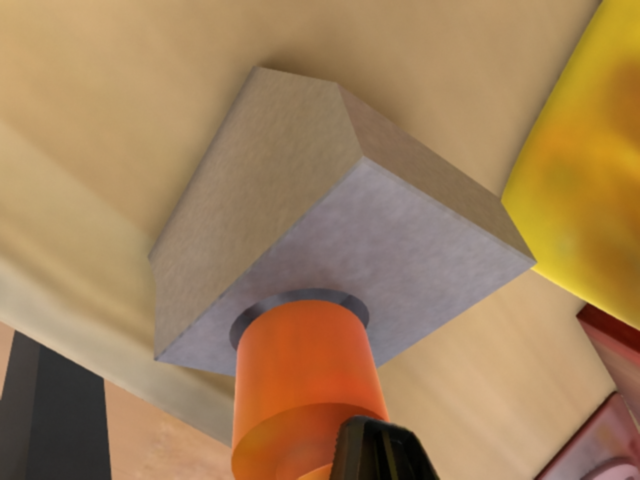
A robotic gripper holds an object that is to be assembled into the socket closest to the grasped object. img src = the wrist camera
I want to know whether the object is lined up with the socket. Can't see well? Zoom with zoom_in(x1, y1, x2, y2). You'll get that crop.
zoom_in(110, 130, 460, 480)
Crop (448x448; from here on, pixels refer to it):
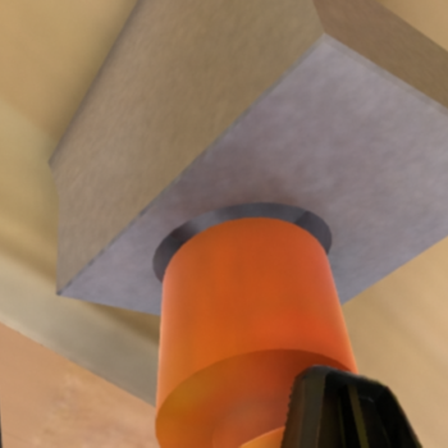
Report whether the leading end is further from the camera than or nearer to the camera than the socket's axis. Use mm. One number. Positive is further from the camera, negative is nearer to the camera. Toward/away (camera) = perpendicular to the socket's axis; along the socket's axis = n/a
-2.1
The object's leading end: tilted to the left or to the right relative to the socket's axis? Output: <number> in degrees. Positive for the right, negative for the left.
0
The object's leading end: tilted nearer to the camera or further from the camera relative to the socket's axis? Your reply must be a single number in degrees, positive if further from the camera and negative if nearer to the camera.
16
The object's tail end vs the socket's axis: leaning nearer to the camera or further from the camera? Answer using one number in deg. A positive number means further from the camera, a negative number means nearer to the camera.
-16
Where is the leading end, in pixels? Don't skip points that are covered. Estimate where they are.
(247, 282)
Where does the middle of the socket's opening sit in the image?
(244, 256)
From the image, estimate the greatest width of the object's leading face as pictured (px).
167 px
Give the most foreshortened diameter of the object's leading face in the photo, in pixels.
118 px
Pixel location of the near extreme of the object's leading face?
(235, 218)
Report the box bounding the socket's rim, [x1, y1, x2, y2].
[152, 202, 331, 300]
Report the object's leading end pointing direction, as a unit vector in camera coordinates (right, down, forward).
[-0.15, -0.54, 0.83]
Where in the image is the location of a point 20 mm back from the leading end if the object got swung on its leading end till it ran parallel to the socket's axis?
(265, 381)
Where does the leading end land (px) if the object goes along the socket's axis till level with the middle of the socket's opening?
(241, 251)
